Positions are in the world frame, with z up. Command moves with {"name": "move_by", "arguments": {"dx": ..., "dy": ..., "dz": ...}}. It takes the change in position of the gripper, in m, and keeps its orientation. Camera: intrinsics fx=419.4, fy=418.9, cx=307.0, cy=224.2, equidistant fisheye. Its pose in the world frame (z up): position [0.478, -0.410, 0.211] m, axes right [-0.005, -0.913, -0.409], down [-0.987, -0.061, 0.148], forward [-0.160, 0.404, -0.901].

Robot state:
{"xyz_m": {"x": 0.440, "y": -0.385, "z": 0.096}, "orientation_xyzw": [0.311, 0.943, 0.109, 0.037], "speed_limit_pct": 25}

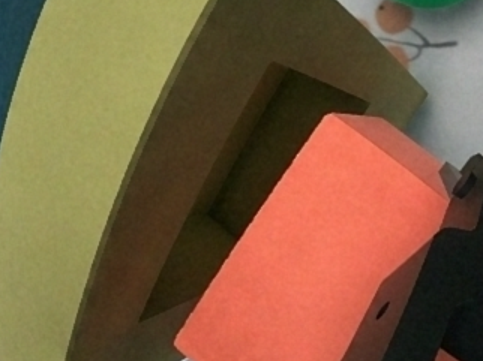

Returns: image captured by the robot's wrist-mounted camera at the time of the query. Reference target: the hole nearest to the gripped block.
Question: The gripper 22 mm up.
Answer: {"name": "move_by", "arguments": {"dx": 0.000, "dy": 0.000, "dz": 0.022}}

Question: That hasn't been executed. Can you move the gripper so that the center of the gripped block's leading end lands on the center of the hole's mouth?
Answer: {"name": "move_by", "arguments": {"dx": 0.005, "dy": 0.004, "dz": 0.004}}
